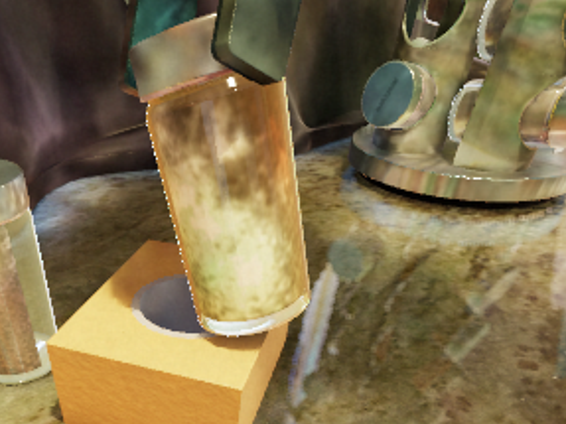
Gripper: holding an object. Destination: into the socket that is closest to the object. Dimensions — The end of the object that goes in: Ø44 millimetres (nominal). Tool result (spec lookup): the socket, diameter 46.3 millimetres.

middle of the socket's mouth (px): (192, 303)
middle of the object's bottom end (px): (254, 312)
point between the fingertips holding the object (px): (190, 94)
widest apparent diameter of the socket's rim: 107 px
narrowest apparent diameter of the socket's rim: 56 px
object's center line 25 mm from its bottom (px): (242, 249)
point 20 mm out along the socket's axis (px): (193, 259)
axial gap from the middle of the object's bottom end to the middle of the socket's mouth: 6.4 mm
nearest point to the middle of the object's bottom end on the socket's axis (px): (192, 289)
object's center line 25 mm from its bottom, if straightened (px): (261, 251)
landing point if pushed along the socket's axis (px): (252, 326)
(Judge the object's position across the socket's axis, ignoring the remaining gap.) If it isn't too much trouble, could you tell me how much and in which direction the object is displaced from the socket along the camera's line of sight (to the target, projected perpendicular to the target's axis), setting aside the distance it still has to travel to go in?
15.8 mm toward the camera
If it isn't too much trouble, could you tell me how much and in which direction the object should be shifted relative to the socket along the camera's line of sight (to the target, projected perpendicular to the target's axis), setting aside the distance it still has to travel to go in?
15.8 mm away from the camera
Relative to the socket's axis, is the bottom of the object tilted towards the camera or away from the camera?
towards
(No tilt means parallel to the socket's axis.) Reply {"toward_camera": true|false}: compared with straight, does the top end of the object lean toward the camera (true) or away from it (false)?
{"toward_camera": false}
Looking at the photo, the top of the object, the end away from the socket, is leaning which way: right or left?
left
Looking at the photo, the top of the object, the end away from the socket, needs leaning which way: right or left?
right
